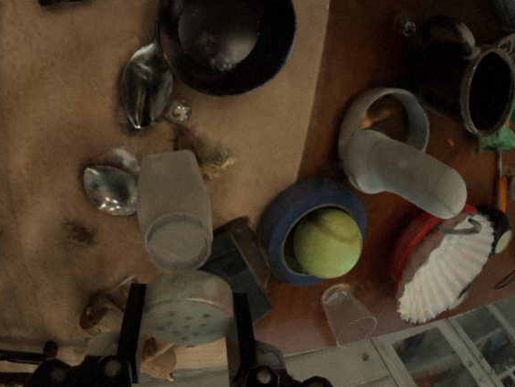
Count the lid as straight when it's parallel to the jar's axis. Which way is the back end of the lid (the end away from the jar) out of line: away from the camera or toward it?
Away from the camera

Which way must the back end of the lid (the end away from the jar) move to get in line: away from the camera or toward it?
Toward it

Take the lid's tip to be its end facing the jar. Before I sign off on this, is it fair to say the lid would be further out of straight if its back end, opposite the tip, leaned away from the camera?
Yes

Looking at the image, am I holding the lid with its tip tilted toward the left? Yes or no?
No

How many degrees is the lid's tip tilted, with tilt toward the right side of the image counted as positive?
8°
